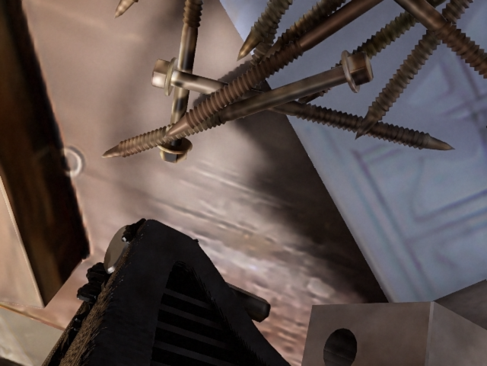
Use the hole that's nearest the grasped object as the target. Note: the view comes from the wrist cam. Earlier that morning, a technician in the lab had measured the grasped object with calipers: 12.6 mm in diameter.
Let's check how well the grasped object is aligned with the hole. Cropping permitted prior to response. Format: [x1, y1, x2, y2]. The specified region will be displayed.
[180, 196, 350, 366]
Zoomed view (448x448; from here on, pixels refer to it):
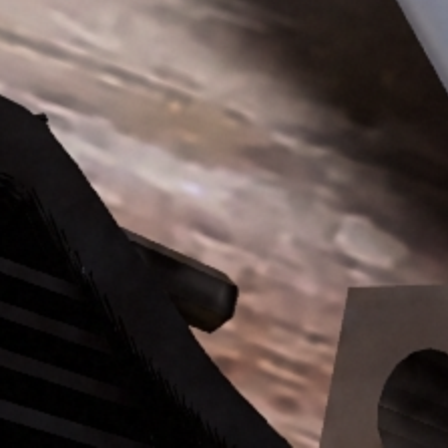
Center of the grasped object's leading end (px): [223, 305]
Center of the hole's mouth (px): [420, 406]
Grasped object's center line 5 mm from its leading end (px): [186, 289]
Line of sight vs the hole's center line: 44°
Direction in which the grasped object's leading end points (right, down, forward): [0.77, 0.43, 0.46]
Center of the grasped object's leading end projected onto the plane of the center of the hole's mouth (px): [416, 386]
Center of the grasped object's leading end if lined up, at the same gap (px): [225, 327]
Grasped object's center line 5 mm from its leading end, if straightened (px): [187, 290]

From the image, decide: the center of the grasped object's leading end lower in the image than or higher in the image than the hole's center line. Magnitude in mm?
2.0 mm higher

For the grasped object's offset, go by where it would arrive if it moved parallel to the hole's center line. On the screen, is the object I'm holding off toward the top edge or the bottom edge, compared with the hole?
top

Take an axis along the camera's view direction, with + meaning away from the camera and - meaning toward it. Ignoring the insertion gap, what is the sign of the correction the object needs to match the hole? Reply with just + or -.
-

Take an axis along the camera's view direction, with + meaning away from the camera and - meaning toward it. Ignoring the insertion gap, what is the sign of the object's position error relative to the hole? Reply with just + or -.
+
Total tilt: 2°
